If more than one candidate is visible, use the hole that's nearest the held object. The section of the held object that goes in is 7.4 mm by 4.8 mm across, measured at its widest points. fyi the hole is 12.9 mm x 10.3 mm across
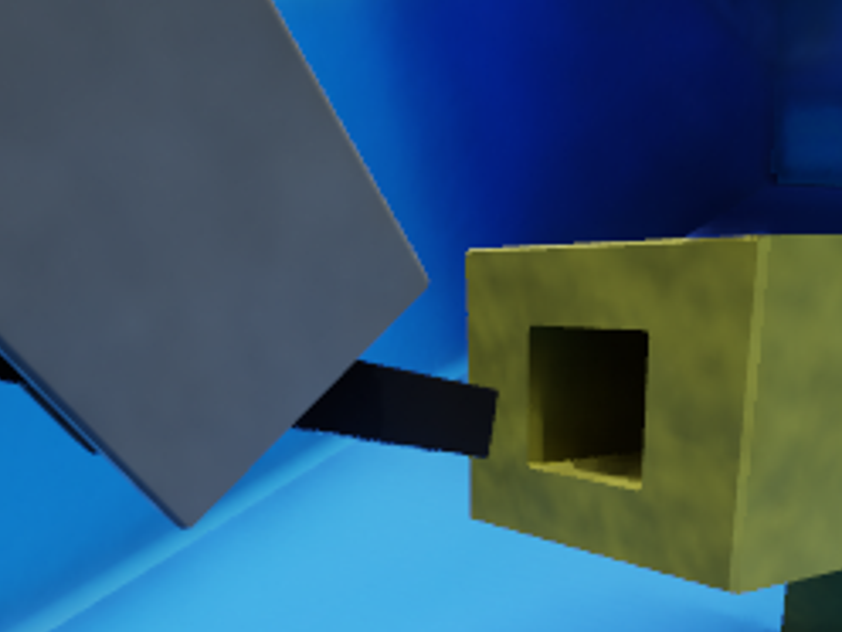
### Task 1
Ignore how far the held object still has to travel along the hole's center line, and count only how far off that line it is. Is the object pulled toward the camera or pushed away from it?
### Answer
pushed
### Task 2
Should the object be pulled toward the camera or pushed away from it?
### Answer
pulled
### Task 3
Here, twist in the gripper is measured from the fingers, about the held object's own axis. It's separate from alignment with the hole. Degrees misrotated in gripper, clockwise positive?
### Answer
-10°
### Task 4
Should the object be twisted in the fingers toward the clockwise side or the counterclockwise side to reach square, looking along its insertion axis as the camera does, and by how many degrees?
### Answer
the clockwise side, 10 degrees
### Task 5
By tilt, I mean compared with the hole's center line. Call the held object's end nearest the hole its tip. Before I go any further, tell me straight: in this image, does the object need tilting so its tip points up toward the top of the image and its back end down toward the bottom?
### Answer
Yes
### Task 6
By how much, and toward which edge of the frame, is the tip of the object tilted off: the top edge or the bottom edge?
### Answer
13° toward the bottom edge
